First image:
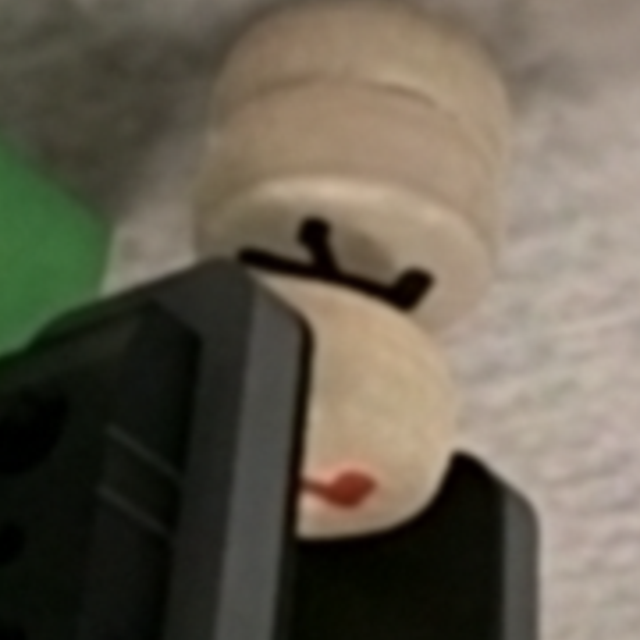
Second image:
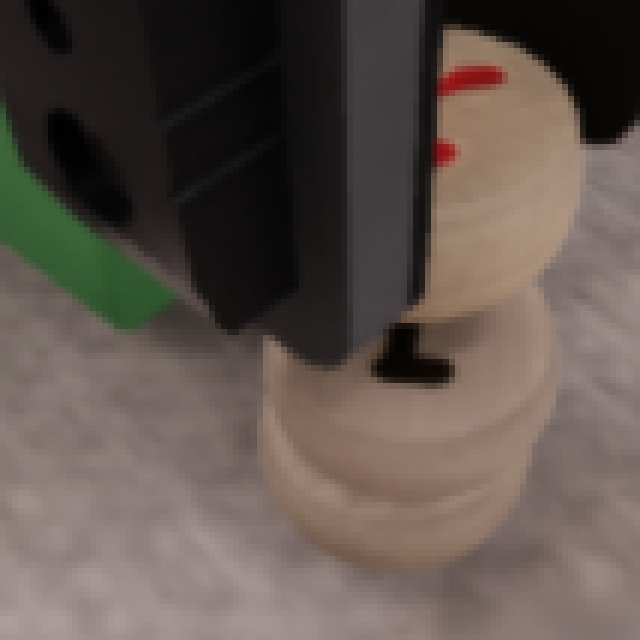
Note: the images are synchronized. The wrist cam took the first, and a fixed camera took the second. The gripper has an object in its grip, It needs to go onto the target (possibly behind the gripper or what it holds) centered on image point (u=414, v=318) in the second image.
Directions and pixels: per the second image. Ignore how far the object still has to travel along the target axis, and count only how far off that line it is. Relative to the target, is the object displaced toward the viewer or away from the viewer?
Away from the viewer
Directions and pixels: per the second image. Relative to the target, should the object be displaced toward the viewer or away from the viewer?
Toward the viewer
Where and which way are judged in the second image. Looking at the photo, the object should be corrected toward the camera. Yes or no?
Yes
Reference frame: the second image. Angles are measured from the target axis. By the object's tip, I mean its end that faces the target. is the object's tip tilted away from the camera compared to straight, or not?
no
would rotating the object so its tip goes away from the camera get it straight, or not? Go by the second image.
yes
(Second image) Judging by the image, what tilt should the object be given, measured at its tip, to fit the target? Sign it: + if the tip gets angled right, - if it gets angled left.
-3°
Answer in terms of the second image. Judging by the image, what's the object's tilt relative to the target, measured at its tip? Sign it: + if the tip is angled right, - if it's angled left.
3°
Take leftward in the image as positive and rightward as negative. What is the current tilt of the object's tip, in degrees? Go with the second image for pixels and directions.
-3°
